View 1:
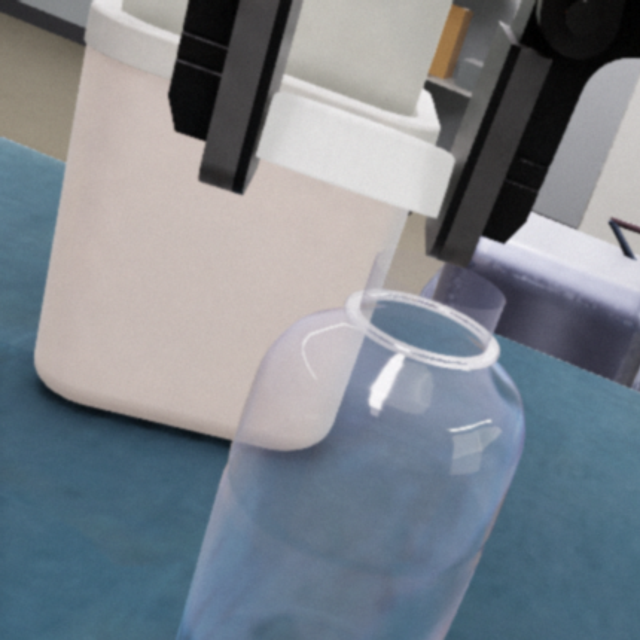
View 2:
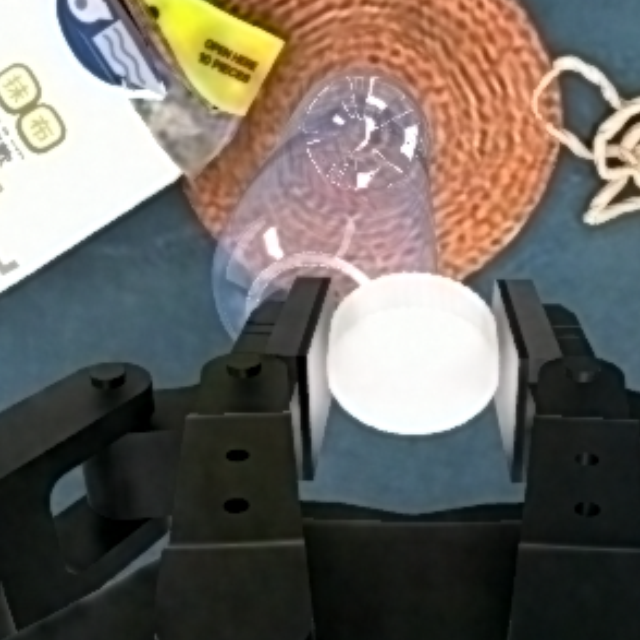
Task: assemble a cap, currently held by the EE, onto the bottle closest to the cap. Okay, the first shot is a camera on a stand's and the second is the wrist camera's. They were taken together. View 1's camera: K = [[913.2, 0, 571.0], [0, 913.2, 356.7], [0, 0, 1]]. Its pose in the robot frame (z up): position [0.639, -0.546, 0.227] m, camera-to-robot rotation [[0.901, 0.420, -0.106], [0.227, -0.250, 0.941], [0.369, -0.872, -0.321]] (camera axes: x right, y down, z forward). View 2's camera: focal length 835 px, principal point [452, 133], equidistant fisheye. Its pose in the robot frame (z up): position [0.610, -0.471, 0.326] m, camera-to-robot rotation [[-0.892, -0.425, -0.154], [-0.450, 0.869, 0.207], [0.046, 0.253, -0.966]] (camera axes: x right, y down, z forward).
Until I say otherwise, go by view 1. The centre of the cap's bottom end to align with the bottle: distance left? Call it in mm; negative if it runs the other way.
-20
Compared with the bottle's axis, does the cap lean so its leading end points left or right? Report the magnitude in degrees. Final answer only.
right, 1 degree
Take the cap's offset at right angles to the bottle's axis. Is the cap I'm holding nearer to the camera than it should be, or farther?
It's nearer than it should be.
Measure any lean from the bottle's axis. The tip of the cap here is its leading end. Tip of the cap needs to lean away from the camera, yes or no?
Yes
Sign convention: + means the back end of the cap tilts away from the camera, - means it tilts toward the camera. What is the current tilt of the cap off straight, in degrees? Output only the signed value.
+12
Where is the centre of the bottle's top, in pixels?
[425, 324]
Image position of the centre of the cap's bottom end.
[348, 187]
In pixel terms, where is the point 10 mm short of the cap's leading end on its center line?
[366, 129]
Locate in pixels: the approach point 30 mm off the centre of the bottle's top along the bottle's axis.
[477, 177]
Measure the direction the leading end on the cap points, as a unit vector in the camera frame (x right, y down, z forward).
[-0.33, 0.94, 0.12]
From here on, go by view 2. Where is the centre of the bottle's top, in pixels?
[314, 318]
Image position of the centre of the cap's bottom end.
[413, 338]
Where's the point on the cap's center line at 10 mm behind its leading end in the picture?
[413, 375]
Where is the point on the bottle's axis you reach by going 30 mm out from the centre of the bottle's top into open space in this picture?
[297, 393]
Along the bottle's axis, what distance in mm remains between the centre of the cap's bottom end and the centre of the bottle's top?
23 mm
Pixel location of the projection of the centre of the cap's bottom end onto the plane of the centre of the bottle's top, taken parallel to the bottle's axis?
[413, 287]
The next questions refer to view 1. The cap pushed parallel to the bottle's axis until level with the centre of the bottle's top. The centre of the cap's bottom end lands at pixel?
[310, 306]
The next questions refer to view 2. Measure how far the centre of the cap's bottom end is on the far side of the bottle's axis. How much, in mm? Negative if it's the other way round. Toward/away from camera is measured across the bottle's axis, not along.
-10
